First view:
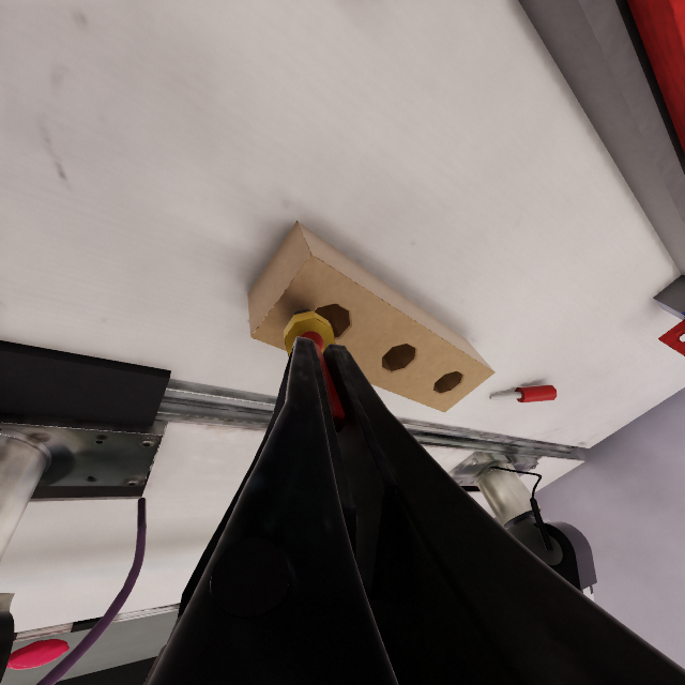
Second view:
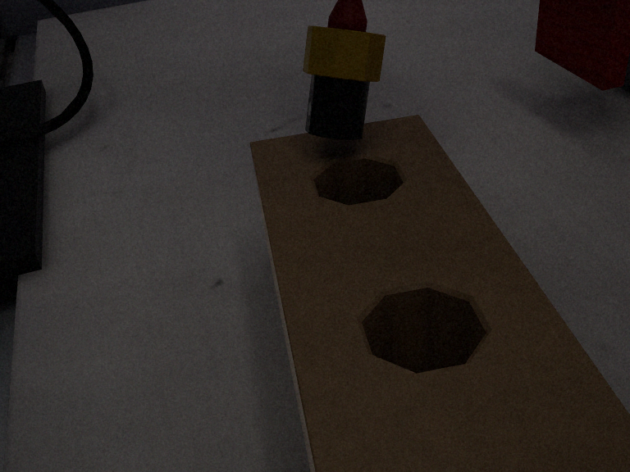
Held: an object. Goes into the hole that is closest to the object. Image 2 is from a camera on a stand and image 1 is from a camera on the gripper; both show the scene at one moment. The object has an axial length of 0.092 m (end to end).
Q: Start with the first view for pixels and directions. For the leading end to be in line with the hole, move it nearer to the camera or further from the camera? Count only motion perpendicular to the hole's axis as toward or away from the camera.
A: Further
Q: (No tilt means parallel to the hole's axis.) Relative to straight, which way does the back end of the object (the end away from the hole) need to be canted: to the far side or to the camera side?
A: Far side
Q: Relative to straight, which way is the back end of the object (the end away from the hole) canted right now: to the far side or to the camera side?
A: Camera side
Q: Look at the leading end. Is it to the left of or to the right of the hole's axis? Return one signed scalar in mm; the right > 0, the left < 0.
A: -12.5
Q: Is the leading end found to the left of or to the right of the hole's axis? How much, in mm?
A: Left, 12.5 mm
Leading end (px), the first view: (305, 324)
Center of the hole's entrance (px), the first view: (329, 324)
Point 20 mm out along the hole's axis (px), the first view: (338, 347)
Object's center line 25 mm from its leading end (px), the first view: (309, 339)
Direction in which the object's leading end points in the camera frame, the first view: [-0.19, -0.32, 0.93]
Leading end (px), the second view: (333, 135)
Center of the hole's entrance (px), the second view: (357, 178)
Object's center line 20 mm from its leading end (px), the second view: (342, 66)
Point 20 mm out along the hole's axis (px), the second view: (353, 113)
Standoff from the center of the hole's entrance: 6.5 mm
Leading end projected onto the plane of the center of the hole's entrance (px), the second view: (334, 154)
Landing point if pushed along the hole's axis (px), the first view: (303, 317)
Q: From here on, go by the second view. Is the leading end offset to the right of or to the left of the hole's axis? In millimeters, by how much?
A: Left, 6.1 mm
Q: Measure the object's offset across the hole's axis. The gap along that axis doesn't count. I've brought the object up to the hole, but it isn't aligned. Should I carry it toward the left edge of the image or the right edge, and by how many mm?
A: The right edge, 6.1 mm
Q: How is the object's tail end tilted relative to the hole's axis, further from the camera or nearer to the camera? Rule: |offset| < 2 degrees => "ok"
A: Further
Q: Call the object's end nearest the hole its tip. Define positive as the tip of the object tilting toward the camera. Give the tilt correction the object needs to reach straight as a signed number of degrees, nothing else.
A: -19
